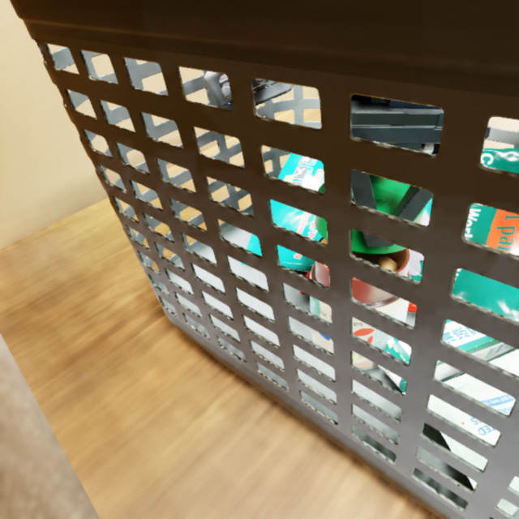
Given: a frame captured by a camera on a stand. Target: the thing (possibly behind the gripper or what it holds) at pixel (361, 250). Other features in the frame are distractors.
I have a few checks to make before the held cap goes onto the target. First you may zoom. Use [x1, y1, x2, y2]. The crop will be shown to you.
[260, 140, 440, 320]
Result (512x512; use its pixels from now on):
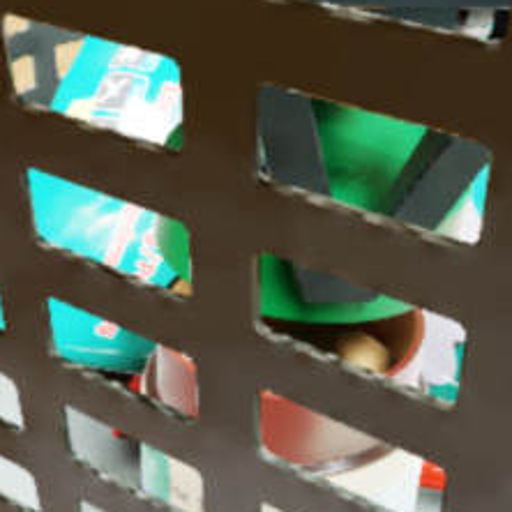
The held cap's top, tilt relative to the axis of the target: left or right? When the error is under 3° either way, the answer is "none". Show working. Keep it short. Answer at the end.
Lower end at (301, 238)
10 mm back along its center line: (307, 200)
If it were straight, that would be at (304, 200)
The difference has a component of 3.1 px right
At about 4.61 px/mm, that's 3.1 / 4.61 = 0.7 mm
Its top leans asin(0.7 / 10) = 4° that way, so its lower end points left
So: right
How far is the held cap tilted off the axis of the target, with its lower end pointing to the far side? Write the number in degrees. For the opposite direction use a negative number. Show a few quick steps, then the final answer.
If it were straight, the held cap would be seen about 57° from end-on
It's seen about 59° from end-on
Its top leans 59 - 57 = 2° to the far side, so its lower end points to the near side
So: -2
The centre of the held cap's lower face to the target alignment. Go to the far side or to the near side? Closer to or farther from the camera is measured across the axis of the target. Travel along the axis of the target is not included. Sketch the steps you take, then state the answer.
Lower end at (301, 238), target at (287, 314)
Gap along the axis ≈ 11.6 mm
Pushed straight on, it lands at (298, 279)
Its miss has a component of 35.2 px to the far side
Scale that way ≈ 2.56 px/mm
Offset = 35.2 / 2.56 = 13.8 mm
So: near side
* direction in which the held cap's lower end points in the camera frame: [0.01, 0.81, 0.59]
